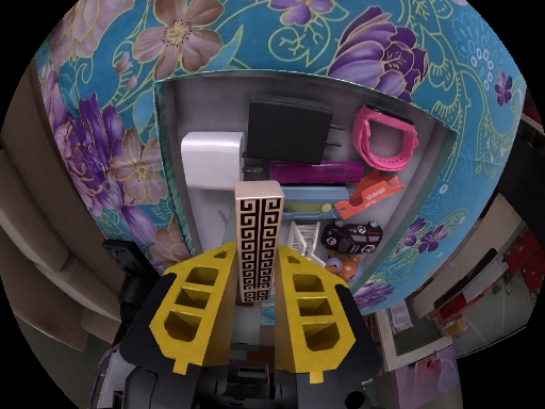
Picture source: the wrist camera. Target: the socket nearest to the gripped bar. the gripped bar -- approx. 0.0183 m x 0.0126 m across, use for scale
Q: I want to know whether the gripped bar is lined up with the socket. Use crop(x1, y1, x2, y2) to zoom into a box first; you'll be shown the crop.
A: crop(190, 220, 300, 330)
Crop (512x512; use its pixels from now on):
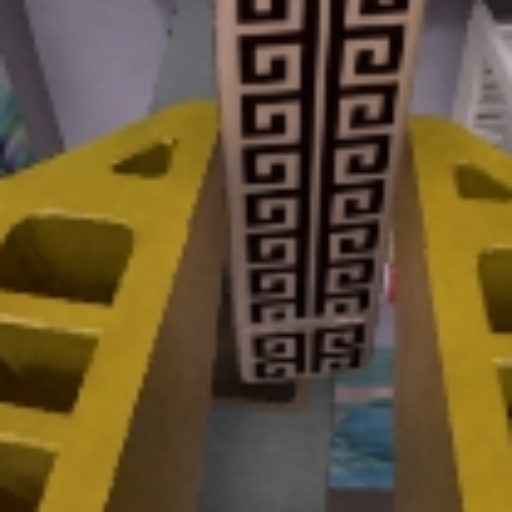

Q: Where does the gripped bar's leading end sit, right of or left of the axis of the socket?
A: Right

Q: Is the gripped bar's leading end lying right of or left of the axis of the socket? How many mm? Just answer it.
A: 10.5 mm right

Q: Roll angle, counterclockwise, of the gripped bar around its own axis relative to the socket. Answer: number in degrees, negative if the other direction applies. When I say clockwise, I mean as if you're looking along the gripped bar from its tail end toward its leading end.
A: 13

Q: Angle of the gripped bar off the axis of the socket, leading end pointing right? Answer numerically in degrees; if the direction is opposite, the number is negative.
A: -1

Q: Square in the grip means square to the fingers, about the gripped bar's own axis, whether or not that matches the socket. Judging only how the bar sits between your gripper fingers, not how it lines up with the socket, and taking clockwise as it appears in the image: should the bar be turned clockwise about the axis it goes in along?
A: Yes

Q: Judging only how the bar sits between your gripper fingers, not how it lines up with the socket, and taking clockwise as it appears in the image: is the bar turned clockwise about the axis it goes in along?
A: No

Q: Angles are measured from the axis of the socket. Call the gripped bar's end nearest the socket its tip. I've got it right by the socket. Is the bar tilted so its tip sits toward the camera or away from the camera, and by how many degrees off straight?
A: Tip toward the camera, 5°

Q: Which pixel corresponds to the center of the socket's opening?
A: [226, 348]

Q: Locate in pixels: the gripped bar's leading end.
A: [299, 343]

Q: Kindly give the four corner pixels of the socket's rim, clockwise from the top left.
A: [163, 294], [303, 309], [295, 404], [146, 387]

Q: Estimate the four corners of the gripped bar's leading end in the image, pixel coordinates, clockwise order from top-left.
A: [232, 312], [352, 300], [368, 373], [242, 388]

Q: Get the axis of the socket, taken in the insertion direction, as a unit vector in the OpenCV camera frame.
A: [-0.08, 0.76, 0.64]

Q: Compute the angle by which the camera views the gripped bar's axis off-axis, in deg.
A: 28

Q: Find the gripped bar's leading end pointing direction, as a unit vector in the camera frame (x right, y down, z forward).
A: [-0.08, 0.82, 0.57]

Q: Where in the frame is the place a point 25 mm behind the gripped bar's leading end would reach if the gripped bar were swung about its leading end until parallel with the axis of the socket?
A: [300, 262]

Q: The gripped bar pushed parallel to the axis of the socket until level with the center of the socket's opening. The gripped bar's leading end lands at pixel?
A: [299, 347]

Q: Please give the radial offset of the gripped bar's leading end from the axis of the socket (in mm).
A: 10.5
